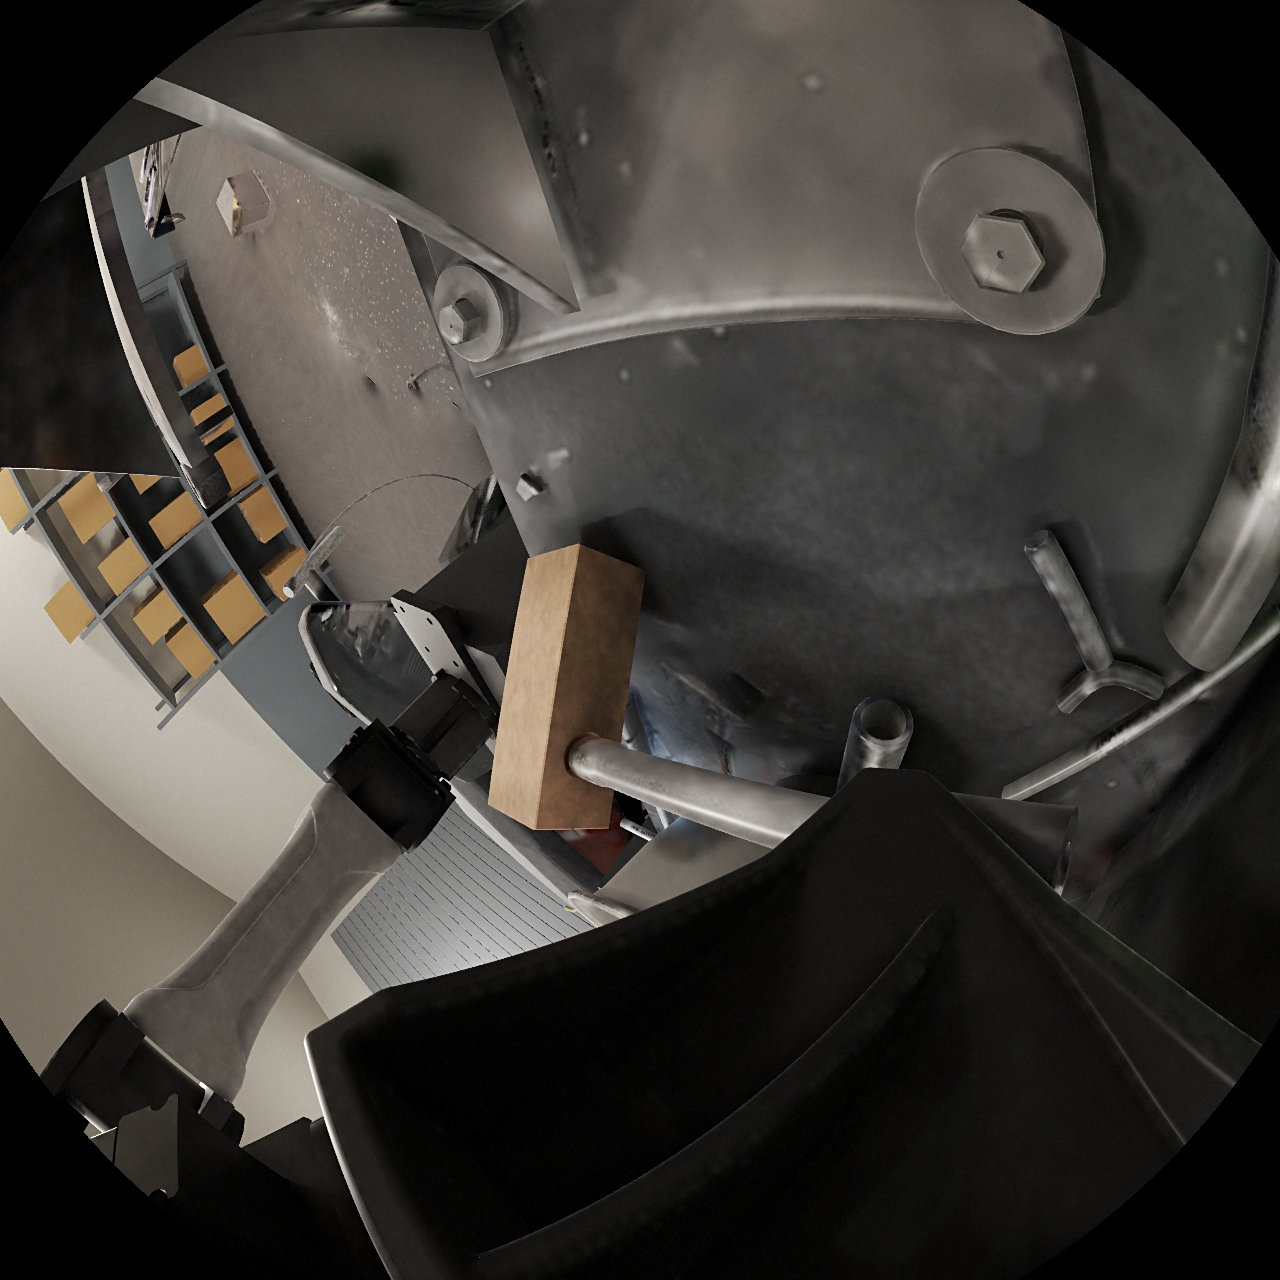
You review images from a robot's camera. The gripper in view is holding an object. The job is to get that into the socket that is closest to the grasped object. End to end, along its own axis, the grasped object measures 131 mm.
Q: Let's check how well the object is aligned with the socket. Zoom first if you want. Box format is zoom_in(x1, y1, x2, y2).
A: zoom_in(530, 640, 740, 850)
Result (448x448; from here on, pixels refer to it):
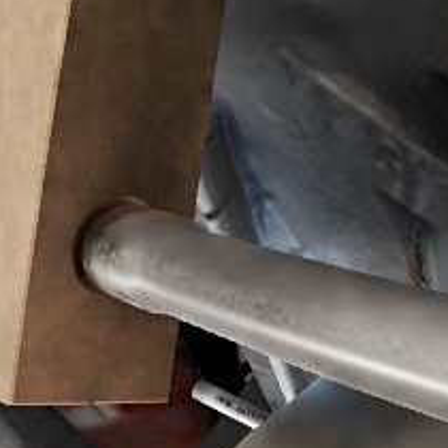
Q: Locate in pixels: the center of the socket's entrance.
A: (116, 245)
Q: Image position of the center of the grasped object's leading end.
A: (124, 248)
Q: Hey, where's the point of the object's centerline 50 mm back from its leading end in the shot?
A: (338, 317)
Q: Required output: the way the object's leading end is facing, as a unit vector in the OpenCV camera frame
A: [-0.54, 0.04, 0.84]
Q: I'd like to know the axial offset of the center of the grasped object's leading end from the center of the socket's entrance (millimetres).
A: 2.1 mm
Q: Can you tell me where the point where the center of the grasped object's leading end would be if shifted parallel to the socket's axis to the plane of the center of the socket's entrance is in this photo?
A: (116, 246)
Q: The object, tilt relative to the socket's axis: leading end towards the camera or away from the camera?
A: Away
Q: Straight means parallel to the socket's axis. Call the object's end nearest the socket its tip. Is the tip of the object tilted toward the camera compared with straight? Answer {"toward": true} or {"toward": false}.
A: {"toward": false}
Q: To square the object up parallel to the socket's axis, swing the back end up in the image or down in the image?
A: Up
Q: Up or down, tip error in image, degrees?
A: Up 2°
